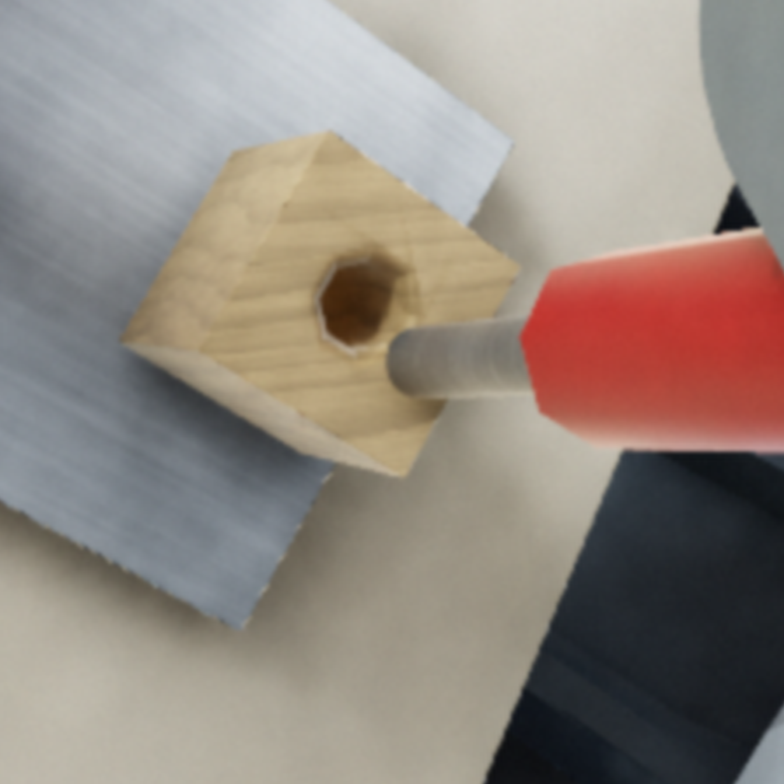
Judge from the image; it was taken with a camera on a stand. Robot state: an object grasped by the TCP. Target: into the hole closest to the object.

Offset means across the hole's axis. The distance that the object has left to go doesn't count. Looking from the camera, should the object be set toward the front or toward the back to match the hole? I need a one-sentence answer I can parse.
It should be set toward the front.
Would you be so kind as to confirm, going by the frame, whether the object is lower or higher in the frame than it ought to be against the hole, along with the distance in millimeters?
Lower, 6 mm
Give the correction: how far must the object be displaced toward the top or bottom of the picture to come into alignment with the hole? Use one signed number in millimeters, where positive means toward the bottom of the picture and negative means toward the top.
-6 mm
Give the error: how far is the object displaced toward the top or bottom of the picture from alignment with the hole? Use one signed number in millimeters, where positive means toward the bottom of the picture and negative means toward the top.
+6 mm
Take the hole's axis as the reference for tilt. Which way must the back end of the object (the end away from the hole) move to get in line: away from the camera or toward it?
Toward it
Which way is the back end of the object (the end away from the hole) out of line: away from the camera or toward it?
Away from the camera
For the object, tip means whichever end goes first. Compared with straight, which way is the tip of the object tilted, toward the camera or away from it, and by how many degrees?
Toward the camera, 2°
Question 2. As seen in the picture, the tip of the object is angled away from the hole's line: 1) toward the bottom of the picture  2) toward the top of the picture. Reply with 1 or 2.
1
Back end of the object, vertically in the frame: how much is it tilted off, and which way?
4°, up
